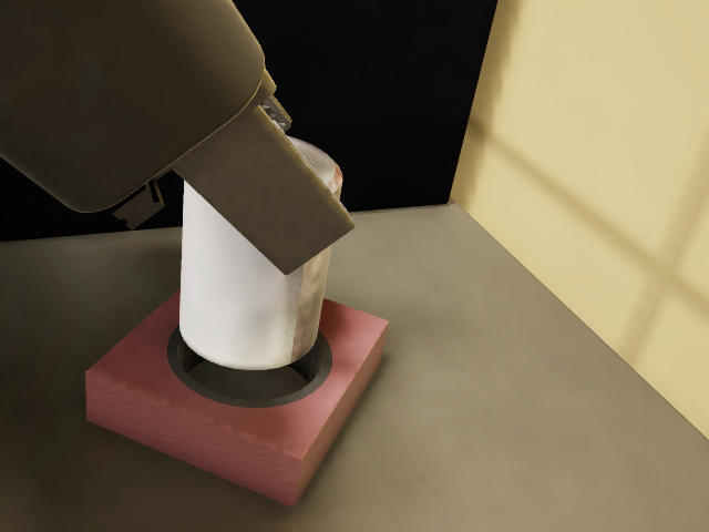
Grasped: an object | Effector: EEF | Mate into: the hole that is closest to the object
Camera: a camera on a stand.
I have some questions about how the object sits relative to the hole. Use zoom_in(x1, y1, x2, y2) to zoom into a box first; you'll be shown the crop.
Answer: zoom_in(60, 210, 350, 500)
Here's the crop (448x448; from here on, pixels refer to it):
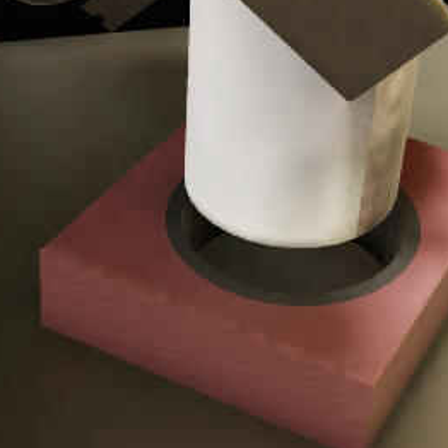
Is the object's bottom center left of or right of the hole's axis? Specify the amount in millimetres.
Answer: Left, 1.5 mm
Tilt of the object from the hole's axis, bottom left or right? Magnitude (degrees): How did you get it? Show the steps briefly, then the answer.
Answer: Bottom at (292, 183)
30 mm back along its center line: (304, 62)
If it were straight, that would be at (304, 62)
The difference has a component of 0.8 px left
At about 5.09 px/mm, that's 0.8 / 5.09 = 0.2 mm
Its rear end leans asin(0.2 / 30) = 0° that way
So: 0°
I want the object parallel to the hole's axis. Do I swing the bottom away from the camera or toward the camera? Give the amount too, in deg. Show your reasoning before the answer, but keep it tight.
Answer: If it were straight, the object would be seen about 53° from end-on
It's seen about 53° from end-on
Its rear end leans 53 - 53 = 0°
So: 0°
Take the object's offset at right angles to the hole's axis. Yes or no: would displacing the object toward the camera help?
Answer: Yes
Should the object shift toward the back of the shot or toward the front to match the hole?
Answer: Toward the front
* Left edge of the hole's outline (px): (182, 207)
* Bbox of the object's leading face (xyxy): [185, 123, 396, 251]
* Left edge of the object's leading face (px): (185, 173)
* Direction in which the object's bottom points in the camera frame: [-0.15, 0.84, 0.52]
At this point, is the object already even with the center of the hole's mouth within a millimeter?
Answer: No
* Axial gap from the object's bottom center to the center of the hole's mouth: 4.9 mm
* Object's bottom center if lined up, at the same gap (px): (297, 199)
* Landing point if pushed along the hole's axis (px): (290, 201)
